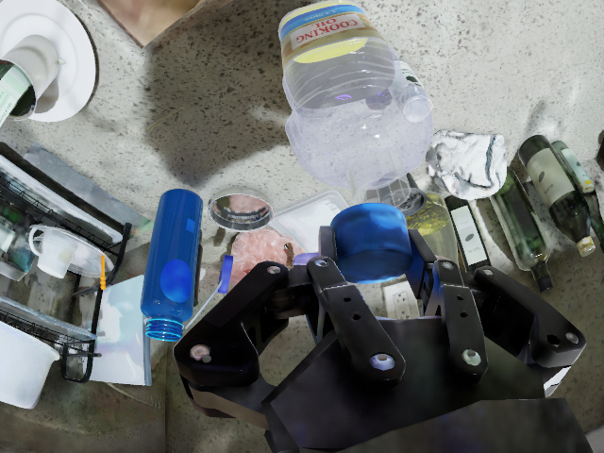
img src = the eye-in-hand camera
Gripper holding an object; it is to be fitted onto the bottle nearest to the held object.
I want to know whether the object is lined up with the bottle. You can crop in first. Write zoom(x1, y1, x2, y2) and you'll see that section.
zoom(290, 140, 460, 310)
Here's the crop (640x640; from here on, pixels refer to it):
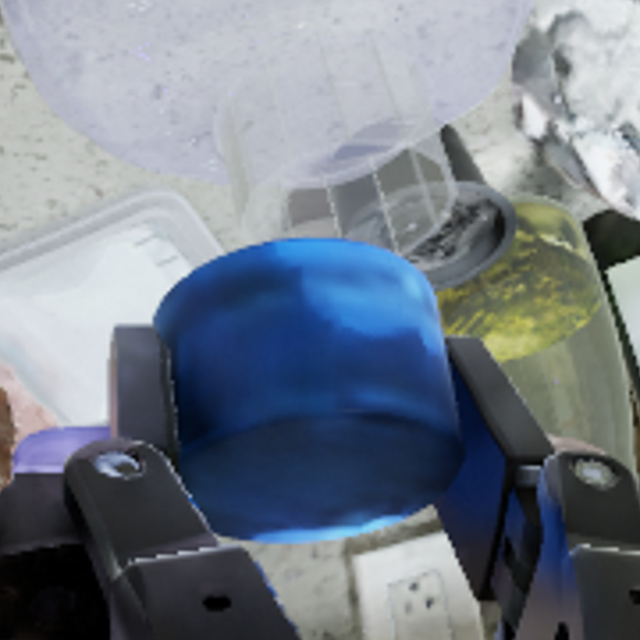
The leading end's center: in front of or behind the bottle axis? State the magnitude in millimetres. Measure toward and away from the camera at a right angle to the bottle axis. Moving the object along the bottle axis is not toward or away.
8 mm in front
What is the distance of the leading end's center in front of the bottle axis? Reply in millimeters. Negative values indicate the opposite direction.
8
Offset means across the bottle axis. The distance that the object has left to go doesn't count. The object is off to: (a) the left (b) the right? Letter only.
a
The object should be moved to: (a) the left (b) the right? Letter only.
b
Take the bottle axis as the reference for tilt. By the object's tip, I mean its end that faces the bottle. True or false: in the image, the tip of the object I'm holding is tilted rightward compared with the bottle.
True
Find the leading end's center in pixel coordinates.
(293, 319)
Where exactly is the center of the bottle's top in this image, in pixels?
(349, 211)
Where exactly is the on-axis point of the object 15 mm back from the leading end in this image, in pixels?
(304, 410)
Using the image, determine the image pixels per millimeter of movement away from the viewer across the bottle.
3.7
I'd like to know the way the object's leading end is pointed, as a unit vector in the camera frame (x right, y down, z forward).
[0.01, -0.85, 0.53]
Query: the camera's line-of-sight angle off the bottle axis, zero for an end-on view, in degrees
54.3
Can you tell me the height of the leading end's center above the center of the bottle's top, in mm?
22
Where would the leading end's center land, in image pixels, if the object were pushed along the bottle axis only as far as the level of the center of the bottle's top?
(267, 199)
